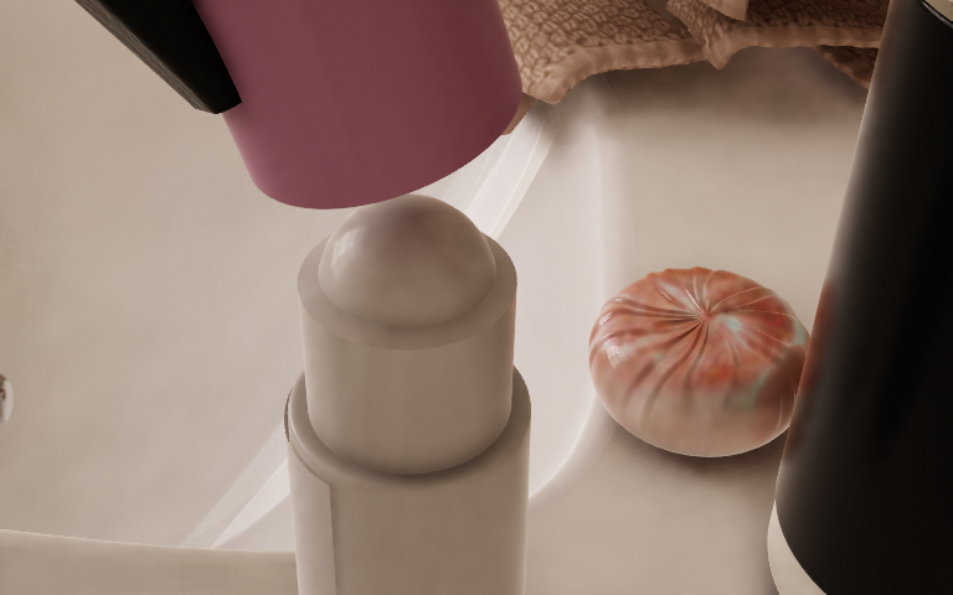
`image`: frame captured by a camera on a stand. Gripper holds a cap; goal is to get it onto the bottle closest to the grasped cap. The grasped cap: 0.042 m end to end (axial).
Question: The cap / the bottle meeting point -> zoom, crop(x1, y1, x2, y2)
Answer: crop(180, 0, 640, 460)
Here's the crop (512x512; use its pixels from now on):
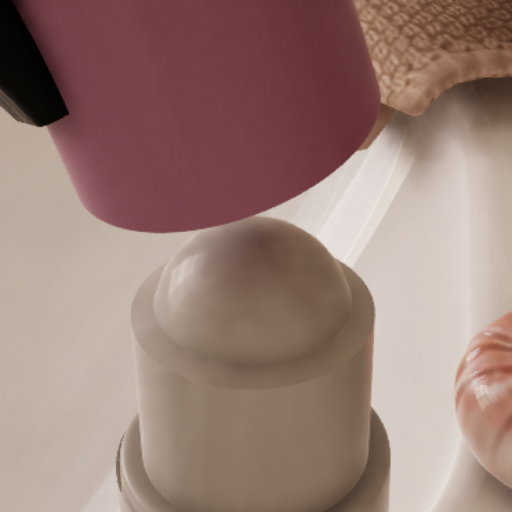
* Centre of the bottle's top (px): (252, 234)
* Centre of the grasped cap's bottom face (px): (227, 136)
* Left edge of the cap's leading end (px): (76, 177)
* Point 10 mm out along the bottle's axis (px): (250, 163)
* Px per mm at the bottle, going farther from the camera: 4.8
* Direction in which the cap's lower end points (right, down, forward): [0.27, 0.75, 0.61]
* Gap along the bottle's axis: 12.5 mm
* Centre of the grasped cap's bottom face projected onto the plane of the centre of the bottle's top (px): (229, 225)
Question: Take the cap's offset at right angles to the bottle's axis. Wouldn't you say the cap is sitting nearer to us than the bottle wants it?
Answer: No
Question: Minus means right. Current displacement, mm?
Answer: 2.7 mm
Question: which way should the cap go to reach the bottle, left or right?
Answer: right
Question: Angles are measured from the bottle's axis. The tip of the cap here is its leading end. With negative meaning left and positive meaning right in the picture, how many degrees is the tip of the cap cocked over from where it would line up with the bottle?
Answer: 16.5°
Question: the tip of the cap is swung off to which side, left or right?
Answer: right
